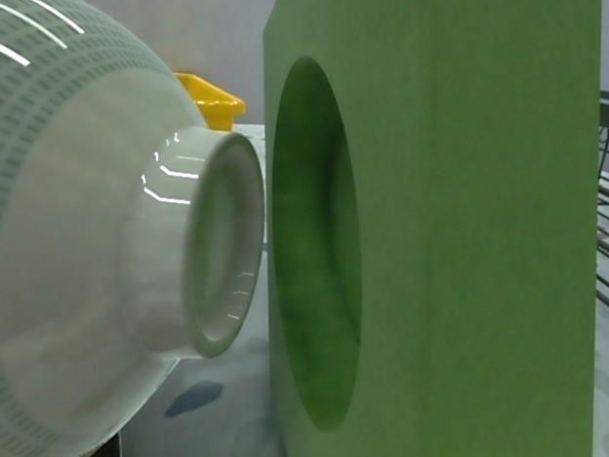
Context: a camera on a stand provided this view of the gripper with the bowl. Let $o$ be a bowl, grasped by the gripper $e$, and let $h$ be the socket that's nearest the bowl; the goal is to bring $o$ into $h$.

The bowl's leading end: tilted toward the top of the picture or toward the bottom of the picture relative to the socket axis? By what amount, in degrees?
7° down
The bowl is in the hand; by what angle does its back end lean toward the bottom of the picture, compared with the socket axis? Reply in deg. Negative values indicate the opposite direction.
-7
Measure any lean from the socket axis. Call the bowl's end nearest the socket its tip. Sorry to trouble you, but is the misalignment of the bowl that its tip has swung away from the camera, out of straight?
No
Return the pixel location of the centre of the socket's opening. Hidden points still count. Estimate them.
(297, 233)
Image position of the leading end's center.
(237, 239)
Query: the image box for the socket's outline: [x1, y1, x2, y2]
[271, 55, 361, 434]
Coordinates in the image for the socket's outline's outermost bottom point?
(308, 416)
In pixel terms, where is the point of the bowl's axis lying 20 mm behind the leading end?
(146, 235)
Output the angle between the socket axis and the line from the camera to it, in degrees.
78
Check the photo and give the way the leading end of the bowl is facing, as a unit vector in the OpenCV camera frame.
[1.00, 0.05, 0.04]
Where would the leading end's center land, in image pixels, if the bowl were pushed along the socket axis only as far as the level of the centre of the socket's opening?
(298, 233)
